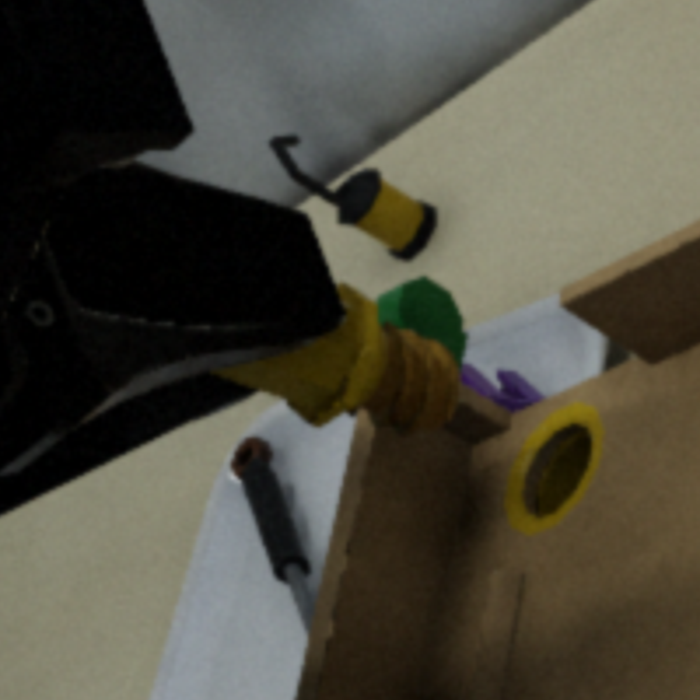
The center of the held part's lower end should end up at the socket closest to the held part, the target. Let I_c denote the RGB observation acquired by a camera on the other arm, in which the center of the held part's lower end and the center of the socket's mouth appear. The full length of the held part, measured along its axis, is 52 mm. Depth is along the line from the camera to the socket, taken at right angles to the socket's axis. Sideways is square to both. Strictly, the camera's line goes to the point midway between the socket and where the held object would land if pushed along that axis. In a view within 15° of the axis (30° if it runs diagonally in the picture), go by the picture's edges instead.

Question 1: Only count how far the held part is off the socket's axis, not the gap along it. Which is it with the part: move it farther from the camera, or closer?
Move it closer to the camera, 3.2 mm.

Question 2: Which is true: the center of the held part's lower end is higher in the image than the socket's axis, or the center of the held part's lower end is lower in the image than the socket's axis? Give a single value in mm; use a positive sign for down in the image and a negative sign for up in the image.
-0.8

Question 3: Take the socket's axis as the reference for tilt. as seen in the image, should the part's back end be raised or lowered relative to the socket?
it should be raised.

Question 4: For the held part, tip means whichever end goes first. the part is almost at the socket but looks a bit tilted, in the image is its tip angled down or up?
its tip is angled up.

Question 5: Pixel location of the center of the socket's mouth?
[553, 468]

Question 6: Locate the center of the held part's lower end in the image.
[438, 395]

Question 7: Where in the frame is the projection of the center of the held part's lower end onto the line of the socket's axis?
[443, 403]

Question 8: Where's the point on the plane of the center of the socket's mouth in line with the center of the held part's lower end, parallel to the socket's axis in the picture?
[548, 460]
